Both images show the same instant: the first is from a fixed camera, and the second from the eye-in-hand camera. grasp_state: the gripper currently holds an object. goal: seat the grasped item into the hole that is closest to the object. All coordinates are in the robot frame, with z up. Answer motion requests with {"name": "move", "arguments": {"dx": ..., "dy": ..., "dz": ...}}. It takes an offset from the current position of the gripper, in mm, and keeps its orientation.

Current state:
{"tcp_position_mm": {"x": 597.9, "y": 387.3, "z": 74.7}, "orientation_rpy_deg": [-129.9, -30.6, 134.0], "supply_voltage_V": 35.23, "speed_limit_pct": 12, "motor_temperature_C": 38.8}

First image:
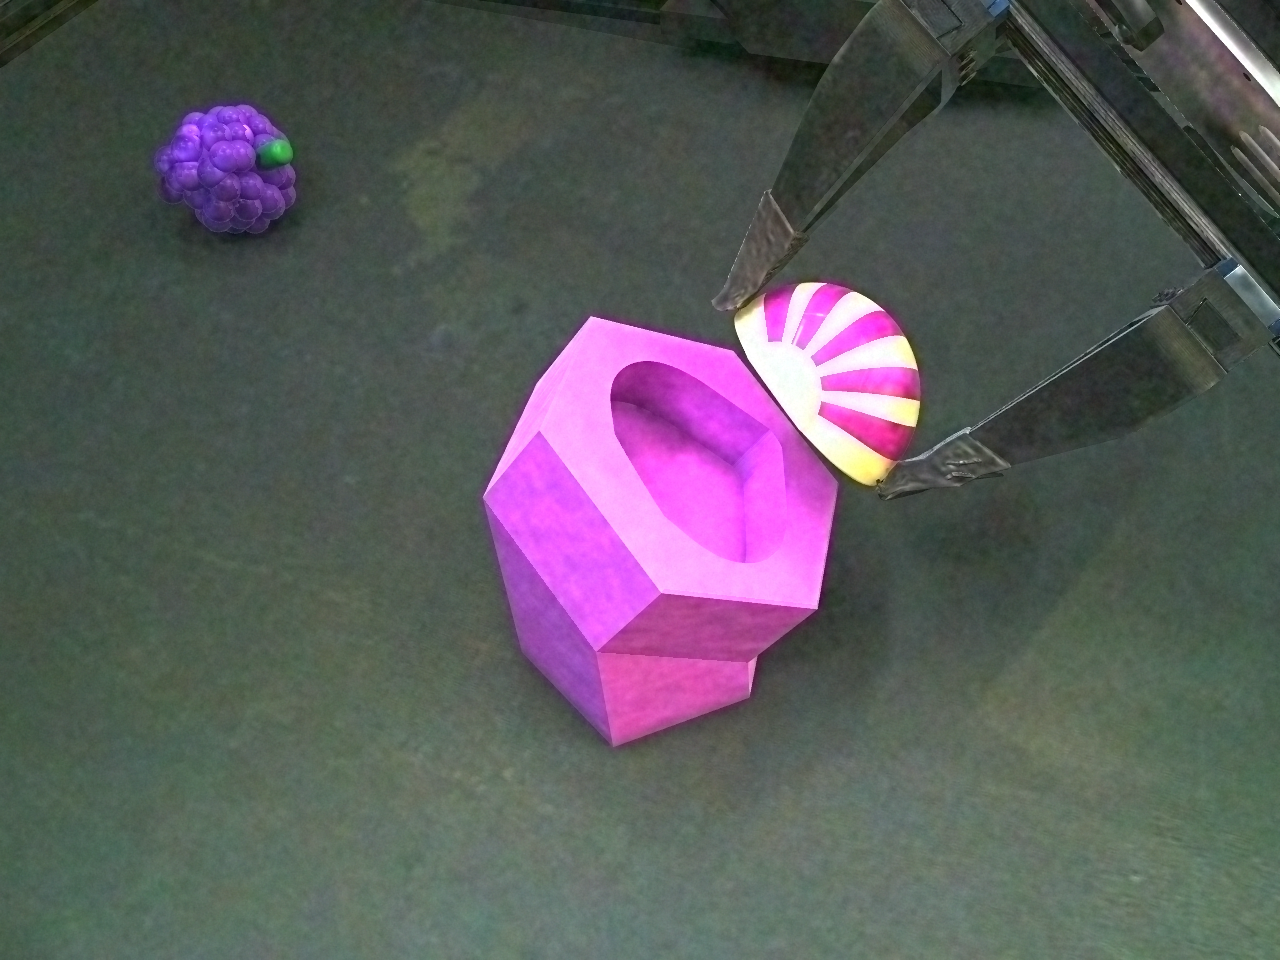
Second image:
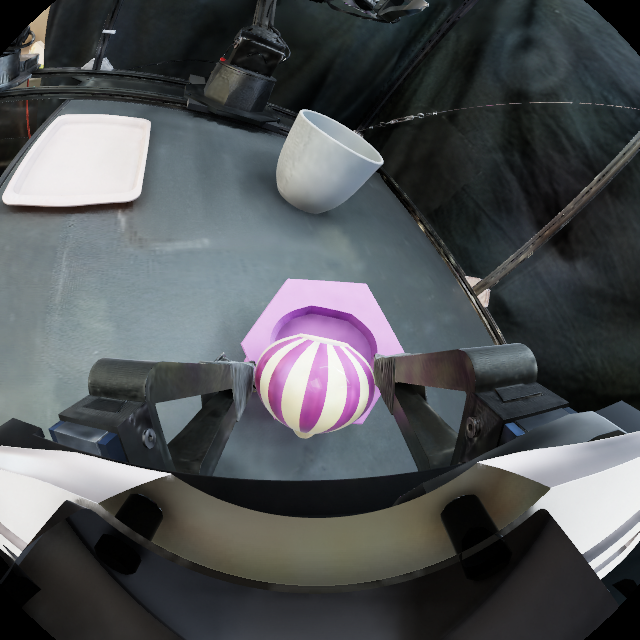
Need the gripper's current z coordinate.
74.7 mm
